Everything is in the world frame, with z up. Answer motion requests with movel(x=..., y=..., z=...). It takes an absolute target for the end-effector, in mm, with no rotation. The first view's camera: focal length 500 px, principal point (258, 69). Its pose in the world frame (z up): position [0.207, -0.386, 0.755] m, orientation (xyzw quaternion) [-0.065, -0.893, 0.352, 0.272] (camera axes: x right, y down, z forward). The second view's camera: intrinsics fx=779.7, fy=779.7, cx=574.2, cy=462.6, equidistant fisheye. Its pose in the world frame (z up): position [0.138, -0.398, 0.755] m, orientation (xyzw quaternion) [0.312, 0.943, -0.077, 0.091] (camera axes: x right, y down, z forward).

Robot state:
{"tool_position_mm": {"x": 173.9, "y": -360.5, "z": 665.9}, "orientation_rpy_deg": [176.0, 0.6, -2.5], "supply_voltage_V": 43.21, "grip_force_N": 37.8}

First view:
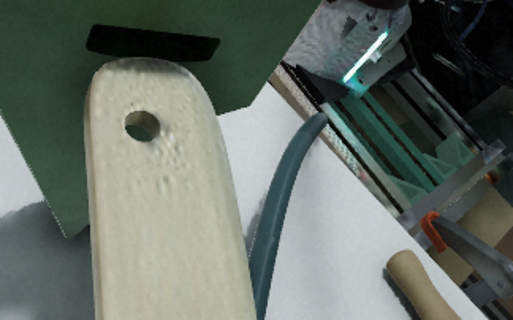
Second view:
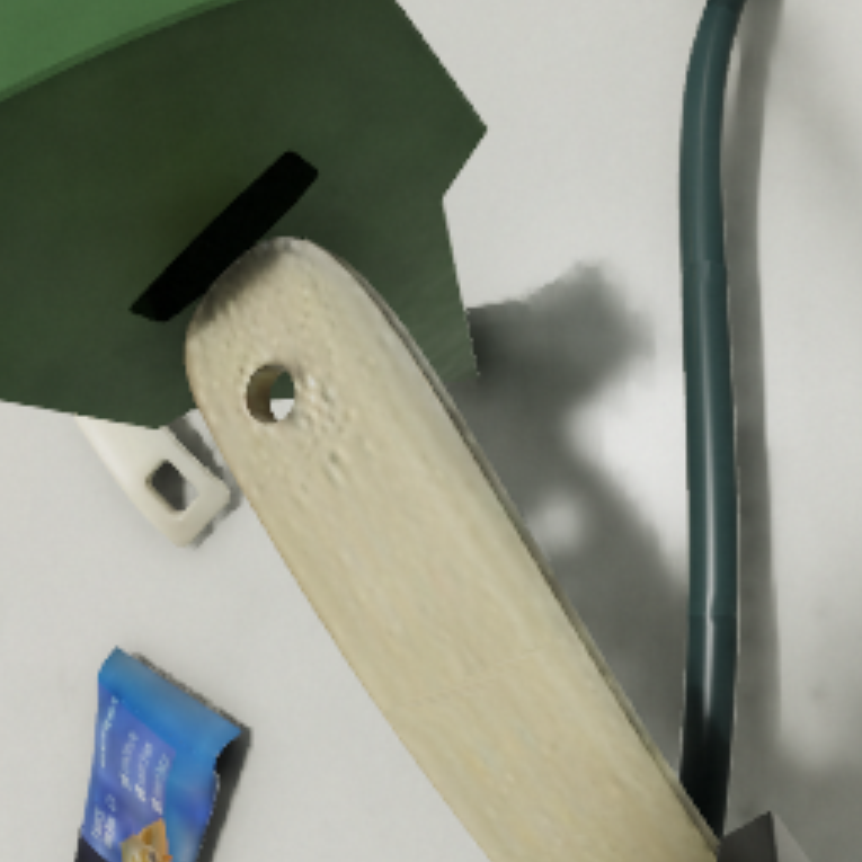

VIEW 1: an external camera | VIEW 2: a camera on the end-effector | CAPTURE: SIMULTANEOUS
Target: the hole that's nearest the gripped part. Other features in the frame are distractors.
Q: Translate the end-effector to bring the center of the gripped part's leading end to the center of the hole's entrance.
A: movel(x=172.4, y=-362.5, z=669.7)

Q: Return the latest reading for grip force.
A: 37.8 N
